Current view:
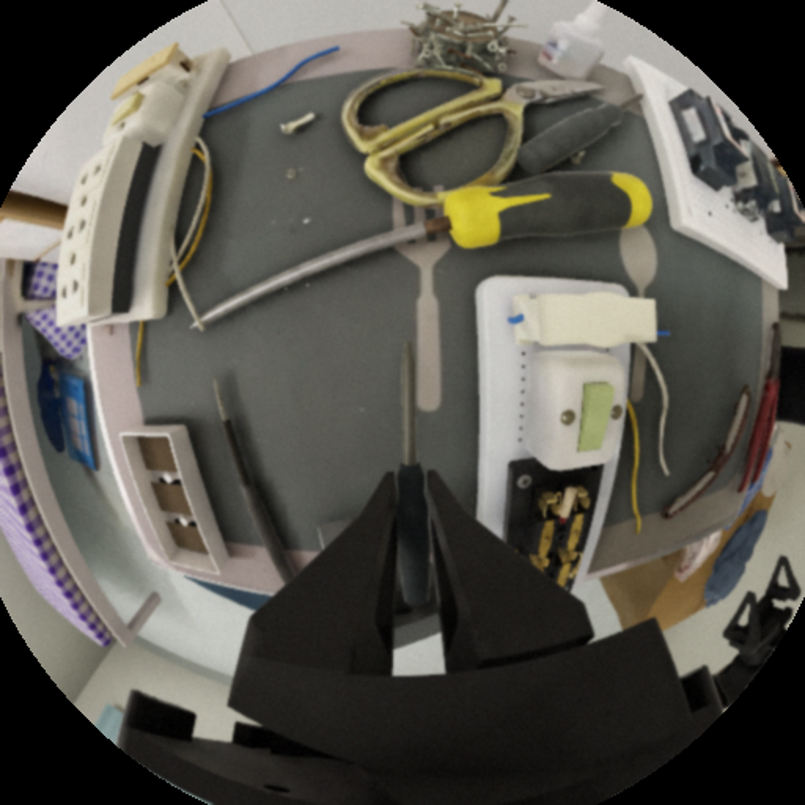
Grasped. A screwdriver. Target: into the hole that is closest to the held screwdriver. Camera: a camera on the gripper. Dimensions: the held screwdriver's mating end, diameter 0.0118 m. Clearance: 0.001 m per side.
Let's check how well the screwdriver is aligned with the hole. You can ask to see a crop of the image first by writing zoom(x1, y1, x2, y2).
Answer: zoom(360, 510, 520, 670)
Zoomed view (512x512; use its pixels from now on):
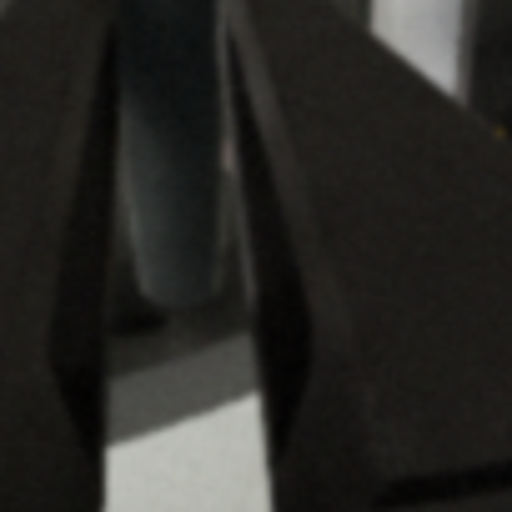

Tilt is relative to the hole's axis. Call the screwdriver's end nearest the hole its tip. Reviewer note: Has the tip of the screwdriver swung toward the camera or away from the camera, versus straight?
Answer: The tip has swung 9° toward the camera.

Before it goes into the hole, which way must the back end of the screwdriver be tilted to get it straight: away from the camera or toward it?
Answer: The back end must be tilted 9° toward the camera.

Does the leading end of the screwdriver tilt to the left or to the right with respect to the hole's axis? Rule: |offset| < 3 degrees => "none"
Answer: none

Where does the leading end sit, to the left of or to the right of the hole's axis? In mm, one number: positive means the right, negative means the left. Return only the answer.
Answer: +7.0

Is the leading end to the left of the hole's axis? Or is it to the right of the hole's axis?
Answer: right

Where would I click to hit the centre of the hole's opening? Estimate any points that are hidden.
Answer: x=129, y=297

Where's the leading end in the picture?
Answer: x=180, y=292

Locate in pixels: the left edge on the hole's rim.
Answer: x=77, y=299

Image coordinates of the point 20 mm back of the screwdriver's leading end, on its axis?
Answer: x=176, y=180

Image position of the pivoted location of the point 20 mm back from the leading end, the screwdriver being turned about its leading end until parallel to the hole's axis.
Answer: x=177, y=195

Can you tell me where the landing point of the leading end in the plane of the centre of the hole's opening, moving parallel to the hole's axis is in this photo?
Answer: x=180, y=295
